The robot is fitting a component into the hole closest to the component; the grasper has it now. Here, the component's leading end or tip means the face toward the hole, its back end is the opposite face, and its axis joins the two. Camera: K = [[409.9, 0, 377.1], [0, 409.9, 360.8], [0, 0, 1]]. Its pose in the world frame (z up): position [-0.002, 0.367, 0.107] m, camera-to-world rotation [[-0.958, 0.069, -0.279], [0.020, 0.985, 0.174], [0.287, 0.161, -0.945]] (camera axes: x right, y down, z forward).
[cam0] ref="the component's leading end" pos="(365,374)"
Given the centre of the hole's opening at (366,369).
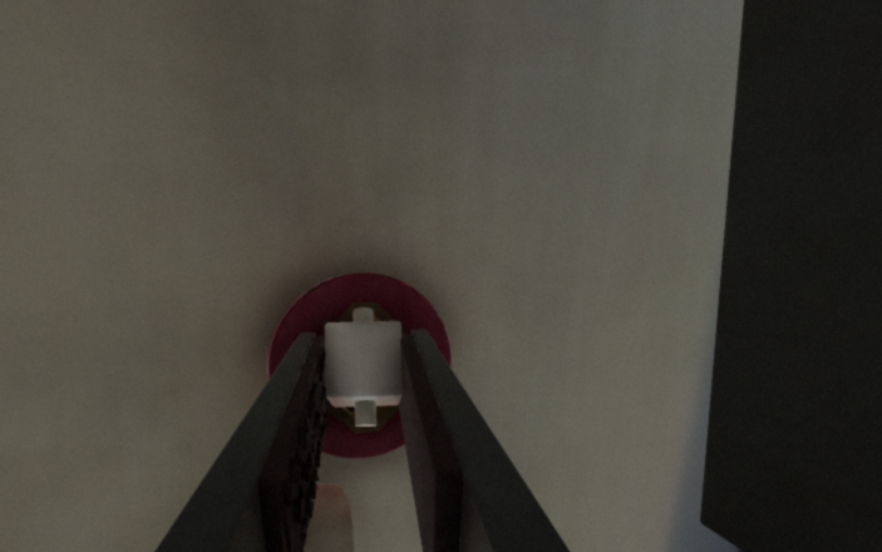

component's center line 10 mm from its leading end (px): (364,365)
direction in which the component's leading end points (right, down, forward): [-0.01, 0.24, 0.97]
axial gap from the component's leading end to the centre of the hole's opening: 7 mm
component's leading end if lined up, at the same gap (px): (373,374)
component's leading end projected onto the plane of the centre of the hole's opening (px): (358,369)
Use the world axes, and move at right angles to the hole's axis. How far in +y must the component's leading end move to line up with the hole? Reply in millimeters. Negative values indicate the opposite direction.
0
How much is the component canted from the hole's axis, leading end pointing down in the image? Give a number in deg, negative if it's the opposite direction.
24
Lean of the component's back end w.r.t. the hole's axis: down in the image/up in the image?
up
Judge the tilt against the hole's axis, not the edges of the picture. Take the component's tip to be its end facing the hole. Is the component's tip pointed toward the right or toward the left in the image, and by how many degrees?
Toward the right, 14°
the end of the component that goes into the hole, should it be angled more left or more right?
left
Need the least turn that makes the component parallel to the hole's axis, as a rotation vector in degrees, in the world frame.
[-24, -14, 0]
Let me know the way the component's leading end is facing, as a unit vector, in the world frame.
[-0.24, 0.41, -0.88]
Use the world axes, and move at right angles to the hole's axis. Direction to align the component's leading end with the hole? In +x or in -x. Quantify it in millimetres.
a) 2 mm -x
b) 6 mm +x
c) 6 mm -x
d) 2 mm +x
a
